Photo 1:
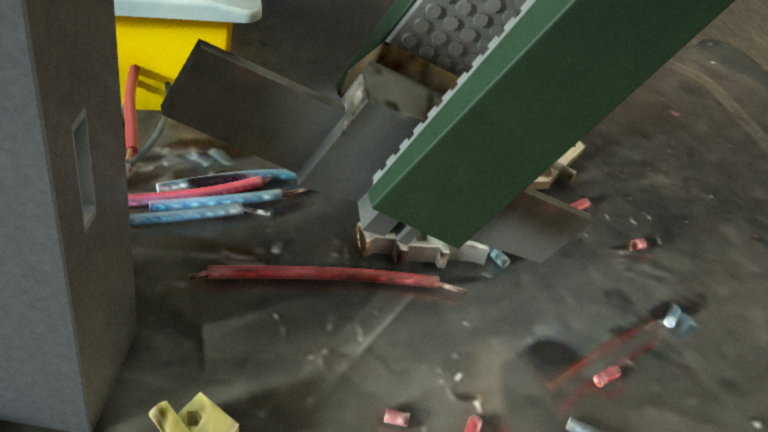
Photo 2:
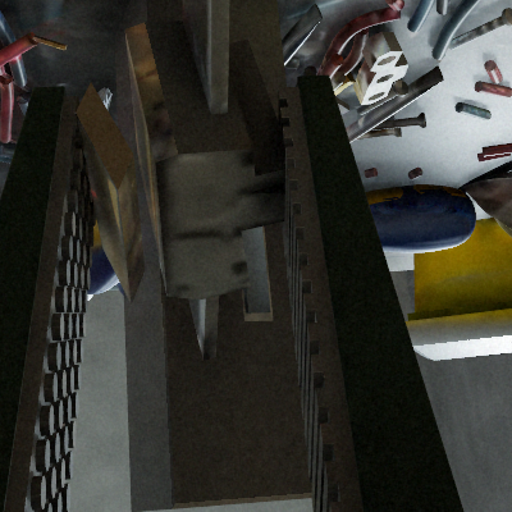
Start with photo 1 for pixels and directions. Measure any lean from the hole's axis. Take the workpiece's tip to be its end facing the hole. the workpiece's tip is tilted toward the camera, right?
yes

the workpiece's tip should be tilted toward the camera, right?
no

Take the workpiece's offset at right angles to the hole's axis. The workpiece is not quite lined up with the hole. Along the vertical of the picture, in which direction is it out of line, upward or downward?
Upward

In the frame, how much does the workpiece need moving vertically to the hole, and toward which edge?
20.3 mm, toward the bottom edge

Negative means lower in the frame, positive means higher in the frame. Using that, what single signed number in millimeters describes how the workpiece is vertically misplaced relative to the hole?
+20.3 mm

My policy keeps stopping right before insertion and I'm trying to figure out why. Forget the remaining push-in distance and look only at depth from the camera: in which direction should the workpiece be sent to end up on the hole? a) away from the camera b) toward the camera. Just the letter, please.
b

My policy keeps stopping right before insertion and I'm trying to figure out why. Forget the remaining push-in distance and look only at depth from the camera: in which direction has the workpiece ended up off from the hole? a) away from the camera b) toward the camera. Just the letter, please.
a

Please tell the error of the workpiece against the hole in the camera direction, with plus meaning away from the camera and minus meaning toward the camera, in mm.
+4.5 mm

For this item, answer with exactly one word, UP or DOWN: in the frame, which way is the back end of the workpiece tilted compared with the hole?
DOWN

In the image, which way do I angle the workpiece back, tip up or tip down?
Tip down
